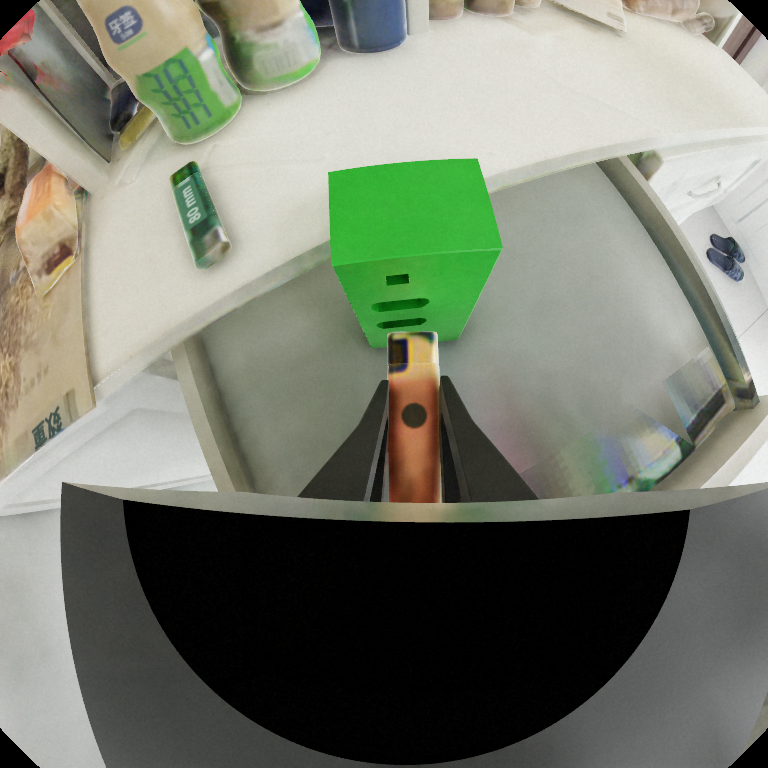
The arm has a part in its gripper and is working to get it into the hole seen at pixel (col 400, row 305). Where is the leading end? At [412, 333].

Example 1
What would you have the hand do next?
Tilt the part's rear end 4.8 degrees to the right, pivoting on its leading end. Shift the part 3.9 mm to the left and 12.4 mm toward the viewer. Then guide it straight in.
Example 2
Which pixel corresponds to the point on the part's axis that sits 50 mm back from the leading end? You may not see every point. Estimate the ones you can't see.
[414, 446]
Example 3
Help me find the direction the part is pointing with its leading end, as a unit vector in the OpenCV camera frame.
[-0.01, -0.99, 0.11]
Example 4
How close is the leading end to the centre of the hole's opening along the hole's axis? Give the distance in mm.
9.4 mm
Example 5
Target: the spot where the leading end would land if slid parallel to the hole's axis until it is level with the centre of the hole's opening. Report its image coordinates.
[409, 313]
